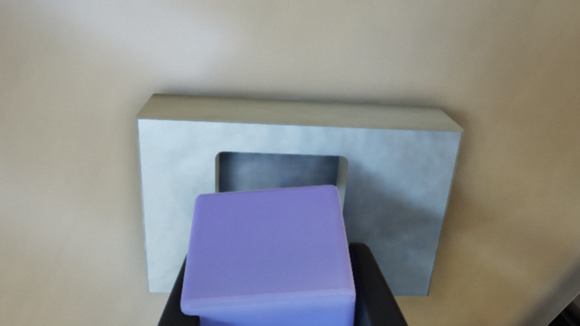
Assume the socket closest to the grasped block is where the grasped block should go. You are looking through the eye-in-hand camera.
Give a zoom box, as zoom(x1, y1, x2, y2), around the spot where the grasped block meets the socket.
zoom(140, 36, 430, 326)
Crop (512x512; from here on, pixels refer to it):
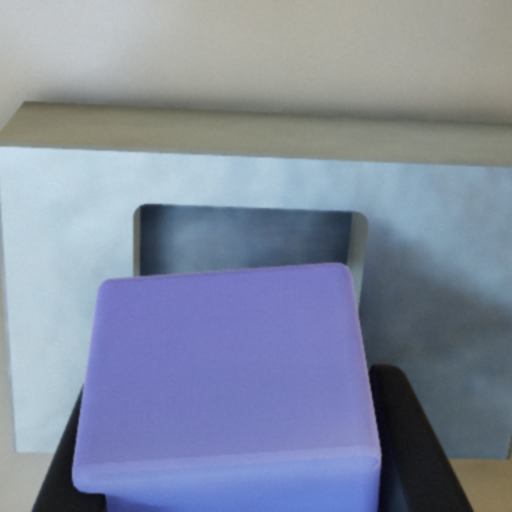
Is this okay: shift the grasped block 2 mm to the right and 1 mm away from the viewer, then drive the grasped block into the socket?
Not yet. Swing the grasped block's rear end 20° toward the viewer, pivoting on its leading end. Roll it 8° clockwise, as seen from its rear end. Then make that move, and guide it straight in.
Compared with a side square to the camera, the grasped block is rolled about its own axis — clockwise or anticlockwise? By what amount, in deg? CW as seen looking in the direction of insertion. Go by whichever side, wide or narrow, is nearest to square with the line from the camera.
4° anticlockwise
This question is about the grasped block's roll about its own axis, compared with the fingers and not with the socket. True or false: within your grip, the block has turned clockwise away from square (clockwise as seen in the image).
False
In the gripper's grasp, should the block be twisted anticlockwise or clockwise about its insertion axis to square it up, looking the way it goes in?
Clockwise
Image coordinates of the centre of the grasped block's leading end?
[233, 348]
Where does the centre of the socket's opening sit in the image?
[246, 317]
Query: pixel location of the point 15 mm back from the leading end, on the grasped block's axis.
[235, 455]
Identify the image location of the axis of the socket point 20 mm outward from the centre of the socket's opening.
[252, 405]
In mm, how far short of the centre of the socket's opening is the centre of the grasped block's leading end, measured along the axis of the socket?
9 mm
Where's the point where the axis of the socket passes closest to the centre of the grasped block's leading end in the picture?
[248, 351]
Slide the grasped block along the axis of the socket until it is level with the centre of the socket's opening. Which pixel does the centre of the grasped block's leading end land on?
[232, 314]
